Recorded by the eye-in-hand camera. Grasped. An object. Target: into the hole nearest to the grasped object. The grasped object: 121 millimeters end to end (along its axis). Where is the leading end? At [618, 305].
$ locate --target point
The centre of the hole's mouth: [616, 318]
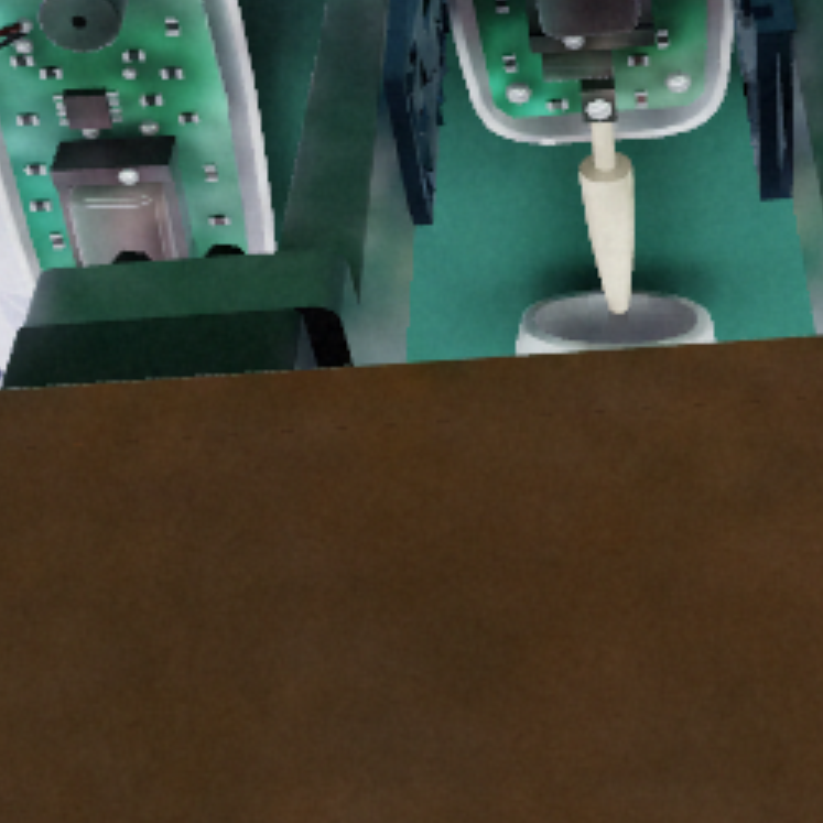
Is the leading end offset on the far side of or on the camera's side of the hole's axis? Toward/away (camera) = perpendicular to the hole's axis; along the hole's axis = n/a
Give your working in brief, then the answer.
Leading end at [618, 305], hole at [616, 318]
Gap along the axis ≈ 0.7 mm
Pushed straight in, it lands at [618, 309]
Its miss has a component of 8.7 px away from the camera
Scale that way ≈ 5.26 px/mm
Offset = 8.7 / 5.26 = 1.7 mm
=> Far side

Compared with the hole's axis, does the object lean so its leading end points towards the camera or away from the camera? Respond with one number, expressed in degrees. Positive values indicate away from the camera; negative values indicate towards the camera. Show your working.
If it were straight, the object would be seen about 46° from end-on
It's seen about 46° from end-on
Its rear end leans 46 - 46 = 0°
=> 0

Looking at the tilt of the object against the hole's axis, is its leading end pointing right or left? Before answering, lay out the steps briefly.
Leading end at [618, 305]
50 mm back along its center line: [589, 3]
If it were straight, that would be at [622, 0]
The difference has a component of 32.8 px left
At about 8.29 px/mm, that's 32.8 / 8.29 = 4.0 mm
Its rear end leans asin(4.0 / 50) = 5° that way, so its leading end points right
=> Right

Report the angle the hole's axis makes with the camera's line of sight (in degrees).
46°
